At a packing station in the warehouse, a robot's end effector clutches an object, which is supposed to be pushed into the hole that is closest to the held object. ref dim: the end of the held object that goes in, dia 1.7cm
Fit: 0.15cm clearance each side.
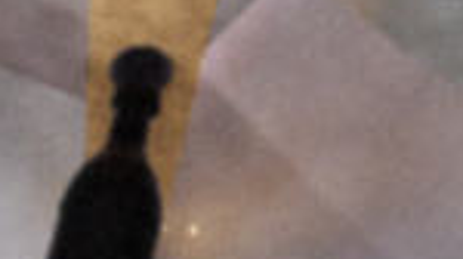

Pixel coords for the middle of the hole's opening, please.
(140, 71)
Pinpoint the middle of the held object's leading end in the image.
(137, 93)
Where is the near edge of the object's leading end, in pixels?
(138, 78)
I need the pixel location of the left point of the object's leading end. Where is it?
(112, 90)
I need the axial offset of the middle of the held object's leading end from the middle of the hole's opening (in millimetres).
13
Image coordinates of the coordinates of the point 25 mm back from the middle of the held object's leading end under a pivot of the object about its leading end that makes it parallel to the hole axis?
(132, 145)
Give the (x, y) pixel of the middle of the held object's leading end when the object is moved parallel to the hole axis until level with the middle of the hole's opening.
(140, 70)
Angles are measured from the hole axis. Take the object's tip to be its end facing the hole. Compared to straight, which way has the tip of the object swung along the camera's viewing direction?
Toward the camera
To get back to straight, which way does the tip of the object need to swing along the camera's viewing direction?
Away from the camera
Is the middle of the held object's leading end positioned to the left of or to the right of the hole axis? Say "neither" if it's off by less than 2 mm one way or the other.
neither
